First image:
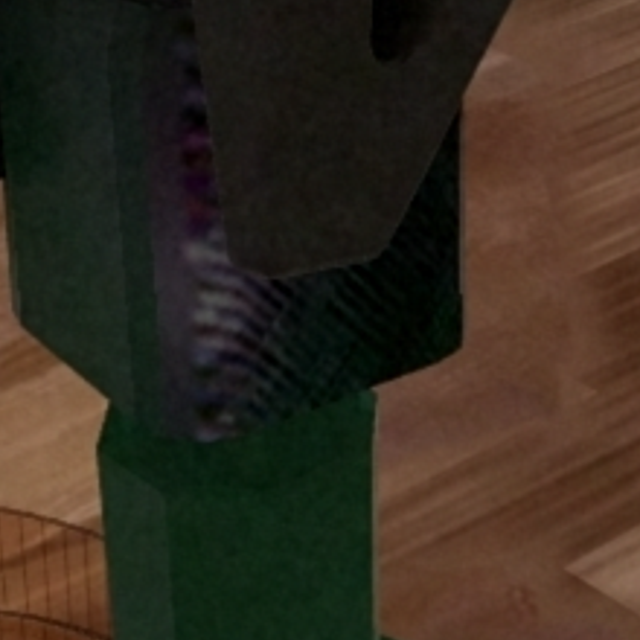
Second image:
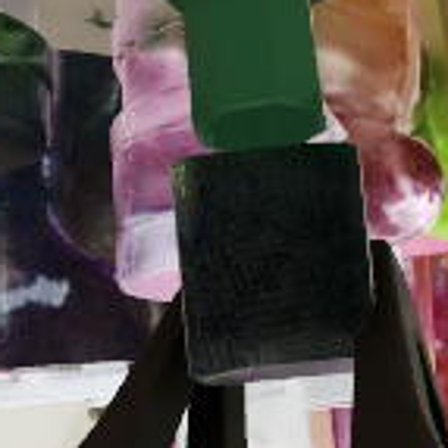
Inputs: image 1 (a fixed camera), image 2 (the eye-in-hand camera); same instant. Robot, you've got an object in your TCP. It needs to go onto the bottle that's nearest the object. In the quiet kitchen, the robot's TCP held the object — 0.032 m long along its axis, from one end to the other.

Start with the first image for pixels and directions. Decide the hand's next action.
It's lined up and straight, so slide it straight on.
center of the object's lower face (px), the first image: (234, 319)
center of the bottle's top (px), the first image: (238, 419)
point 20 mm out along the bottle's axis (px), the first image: (227, 200)
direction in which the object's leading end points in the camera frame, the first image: [0.06, 0.86, 0.51]
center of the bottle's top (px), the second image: (261, 130)
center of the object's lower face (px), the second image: (267, 180)
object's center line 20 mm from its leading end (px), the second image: (278, 296)
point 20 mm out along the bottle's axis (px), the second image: (274, 240)
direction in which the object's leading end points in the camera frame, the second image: [-0.09, -0.95, 0.30]
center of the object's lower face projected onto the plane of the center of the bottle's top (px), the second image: (261, 129)
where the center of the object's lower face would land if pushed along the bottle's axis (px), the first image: (239, 419)

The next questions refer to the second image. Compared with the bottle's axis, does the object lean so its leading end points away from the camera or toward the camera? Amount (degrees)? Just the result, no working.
1 degree away
